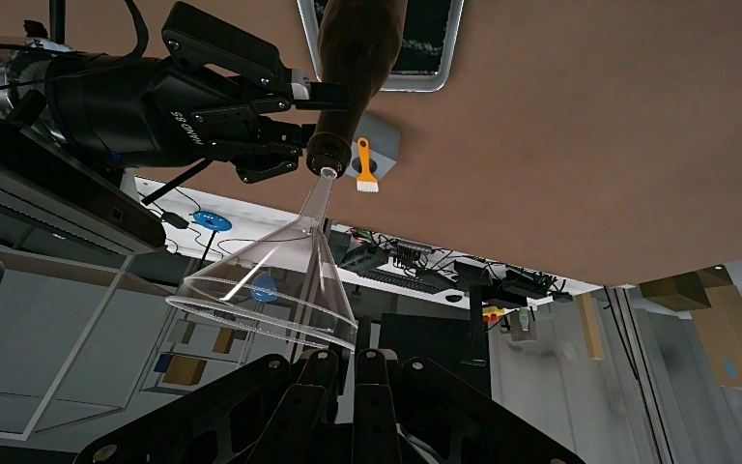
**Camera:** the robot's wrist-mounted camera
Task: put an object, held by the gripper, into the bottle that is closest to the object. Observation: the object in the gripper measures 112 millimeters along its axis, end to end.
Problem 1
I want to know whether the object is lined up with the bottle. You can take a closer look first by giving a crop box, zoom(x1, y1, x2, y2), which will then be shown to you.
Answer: zoom(280, 140, 380, 240)
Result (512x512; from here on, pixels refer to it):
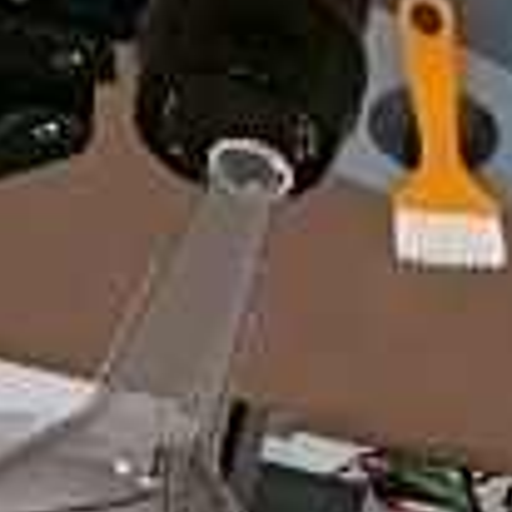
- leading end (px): (252, 166)
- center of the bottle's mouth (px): (232, 138)
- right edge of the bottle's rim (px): (302, 160)
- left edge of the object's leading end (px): (210, 149)
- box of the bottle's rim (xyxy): [161, 87, 303, 184]
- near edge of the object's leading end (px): (259, 139)
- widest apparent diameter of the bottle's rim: 148 px
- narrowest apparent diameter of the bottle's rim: 89 px
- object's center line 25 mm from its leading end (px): (196, 308)
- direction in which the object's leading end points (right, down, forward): [0.22, -0.86, 0.46]
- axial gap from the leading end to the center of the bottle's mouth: 1.7 mm
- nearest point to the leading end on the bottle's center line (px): (230, 147)
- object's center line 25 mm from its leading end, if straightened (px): (212, 313)

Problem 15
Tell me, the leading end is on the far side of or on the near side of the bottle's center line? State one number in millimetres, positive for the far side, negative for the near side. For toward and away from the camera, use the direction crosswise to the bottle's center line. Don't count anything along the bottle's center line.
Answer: +2.5

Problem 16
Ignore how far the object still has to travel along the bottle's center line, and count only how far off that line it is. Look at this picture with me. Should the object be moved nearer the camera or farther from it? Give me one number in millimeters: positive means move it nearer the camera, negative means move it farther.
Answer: +2.5 mm

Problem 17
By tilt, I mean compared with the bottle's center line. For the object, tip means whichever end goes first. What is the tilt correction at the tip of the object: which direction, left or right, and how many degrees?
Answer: Left, 5°

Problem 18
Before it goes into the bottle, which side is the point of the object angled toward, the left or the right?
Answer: It's angled toward the right.

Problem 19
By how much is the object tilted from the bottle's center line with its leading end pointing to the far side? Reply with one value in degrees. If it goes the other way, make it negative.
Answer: 0

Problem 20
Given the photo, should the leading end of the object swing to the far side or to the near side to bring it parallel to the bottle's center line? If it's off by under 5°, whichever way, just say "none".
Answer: none

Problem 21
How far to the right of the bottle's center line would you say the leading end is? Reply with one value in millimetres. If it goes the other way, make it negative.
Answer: +3.6

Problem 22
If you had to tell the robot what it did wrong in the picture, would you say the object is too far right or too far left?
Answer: I'd say it's too far right.
